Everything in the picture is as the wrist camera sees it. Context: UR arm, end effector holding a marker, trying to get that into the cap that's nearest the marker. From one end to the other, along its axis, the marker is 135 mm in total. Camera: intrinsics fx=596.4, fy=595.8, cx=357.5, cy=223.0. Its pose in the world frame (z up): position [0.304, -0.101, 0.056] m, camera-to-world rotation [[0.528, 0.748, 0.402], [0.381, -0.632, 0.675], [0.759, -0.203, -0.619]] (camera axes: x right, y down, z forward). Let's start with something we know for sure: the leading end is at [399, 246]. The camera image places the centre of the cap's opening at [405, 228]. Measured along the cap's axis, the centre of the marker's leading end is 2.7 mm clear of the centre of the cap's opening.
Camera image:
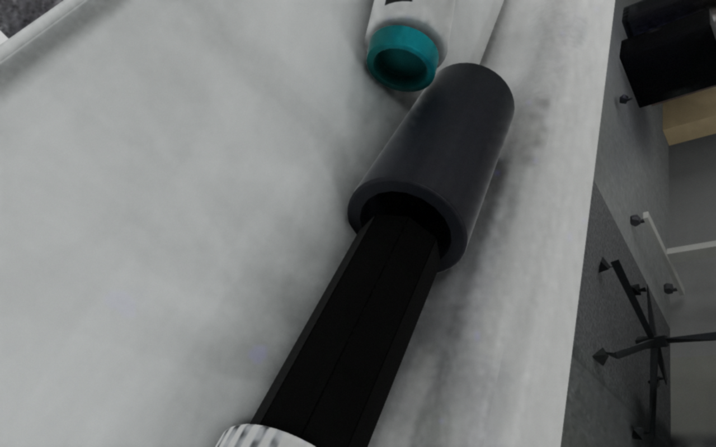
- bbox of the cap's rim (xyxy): [361, 190, 451, 263]
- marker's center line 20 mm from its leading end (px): [352, 344]
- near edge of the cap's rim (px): [421, 196]
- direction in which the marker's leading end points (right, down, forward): [0.37, -0.63, 0.68]
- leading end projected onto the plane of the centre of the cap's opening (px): [405, 235]
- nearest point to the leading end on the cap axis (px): [399, 239]
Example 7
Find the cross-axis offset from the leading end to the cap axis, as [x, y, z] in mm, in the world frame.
[-1.4, 0.0, 0.9]
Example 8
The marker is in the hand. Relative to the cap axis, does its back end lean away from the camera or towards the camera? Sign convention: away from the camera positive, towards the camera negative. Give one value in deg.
-0.5
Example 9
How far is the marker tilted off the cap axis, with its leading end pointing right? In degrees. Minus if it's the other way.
-0.8
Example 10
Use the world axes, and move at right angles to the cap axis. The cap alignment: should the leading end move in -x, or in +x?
-x
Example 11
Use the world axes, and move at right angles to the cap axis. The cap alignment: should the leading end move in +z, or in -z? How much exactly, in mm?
0.9 mm +z
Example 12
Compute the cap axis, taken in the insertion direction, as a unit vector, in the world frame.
[0.00, 1.00, 0.00]
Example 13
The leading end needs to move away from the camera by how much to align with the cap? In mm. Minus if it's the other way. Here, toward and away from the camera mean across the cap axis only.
-1.6
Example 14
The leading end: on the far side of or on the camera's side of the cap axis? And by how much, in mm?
1.6 mm to the far side
